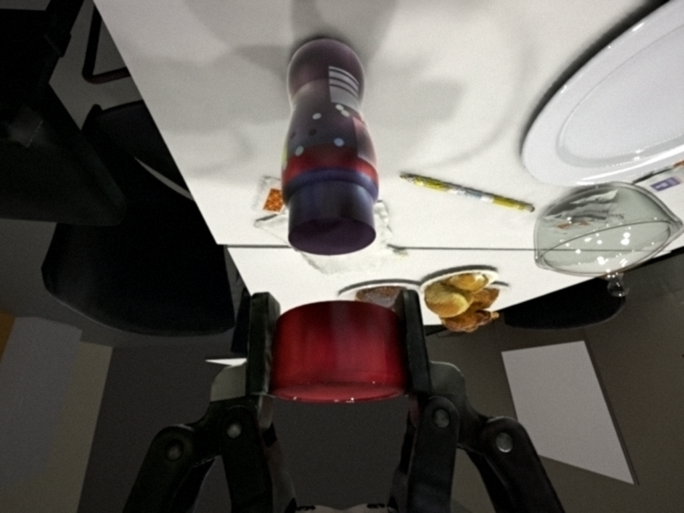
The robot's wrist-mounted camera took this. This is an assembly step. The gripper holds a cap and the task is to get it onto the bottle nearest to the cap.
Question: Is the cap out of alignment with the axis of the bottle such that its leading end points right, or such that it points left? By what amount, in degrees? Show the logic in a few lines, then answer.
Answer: Leading end at (338, 324)
20 mm back along its center line: (338, 374)
If it were straight, that would be at (340, 374)
The difference has a component of 2.6 px left
At about 2.54 px/mm, that's 2.6 / 2.54 = 1.0 mm
Its rear end leans asin(1.0 / 20) = 3° that way, so its leading end points right
=> 3° right
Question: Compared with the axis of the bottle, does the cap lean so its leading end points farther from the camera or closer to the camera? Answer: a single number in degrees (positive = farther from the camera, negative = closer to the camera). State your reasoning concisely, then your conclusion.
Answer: If it were straight, the cap would be seen about 81° from end-on
It's seen about 70° from end-on
Its rear end leans 81 - 70 = 11° closer to the camera, so its leading end points farther from the camera
=> 11
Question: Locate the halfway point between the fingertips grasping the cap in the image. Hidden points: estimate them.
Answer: (336, 292)
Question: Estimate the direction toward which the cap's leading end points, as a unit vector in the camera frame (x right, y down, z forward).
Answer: [-0.01, -0.84, 0.54]
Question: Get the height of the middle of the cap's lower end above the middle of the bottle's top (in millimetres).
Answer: 40.1
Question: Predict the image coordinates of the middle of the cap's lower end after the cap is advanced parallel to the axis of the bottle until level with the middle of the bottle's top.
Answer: (333, 239)
